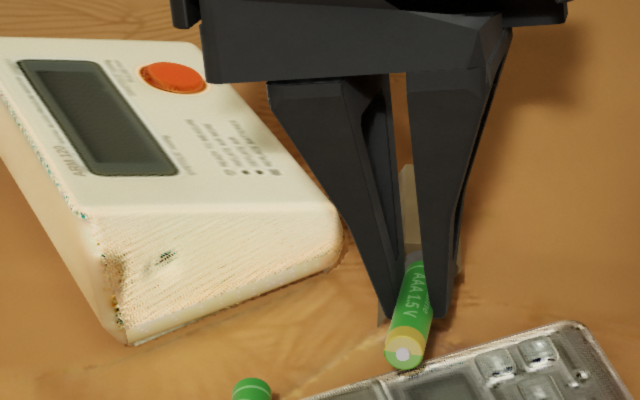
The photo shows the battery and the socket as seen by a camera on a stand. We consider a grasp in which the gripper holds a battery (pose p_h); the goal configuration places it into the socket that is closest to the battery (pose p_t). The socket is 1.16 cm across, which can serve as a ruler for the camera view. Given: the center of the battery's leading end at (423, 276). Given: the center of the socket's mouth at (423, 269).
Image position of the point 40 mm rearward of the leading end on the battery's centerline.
(404, 346)

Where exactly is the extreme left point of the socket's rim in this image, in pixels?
(402, 270)

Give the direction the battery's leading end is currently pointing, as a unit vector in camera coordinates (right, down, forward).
[0.17, -0.42, 0.89]

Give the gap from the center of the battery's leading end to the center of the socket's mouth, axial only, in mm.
8 mm

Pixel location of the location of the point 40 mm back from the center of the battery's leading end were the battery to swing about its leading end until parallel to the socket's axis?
(424, 369)

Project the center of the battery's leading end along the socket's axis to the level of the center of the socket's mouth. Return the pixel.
(423, 259)

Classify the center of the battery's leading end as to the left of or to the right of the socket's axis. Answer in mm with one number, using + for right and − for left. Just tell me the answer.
0

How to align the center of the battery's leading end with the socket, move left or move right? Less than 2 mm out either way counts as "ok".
ok

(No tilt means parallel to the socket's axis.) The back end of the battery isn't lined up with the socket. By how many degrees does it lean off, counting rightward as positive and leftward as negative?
-7°

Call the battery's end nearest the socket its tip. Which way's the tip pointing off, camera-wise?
Away from the camera.

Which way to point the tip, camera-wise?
Toward the camera.

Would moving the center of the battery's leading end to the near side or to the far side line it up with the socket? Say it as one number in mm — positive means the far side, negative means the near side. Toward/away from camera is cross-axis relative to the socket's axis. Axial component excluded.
+4

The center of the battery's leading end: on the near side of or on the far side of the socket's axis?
near side
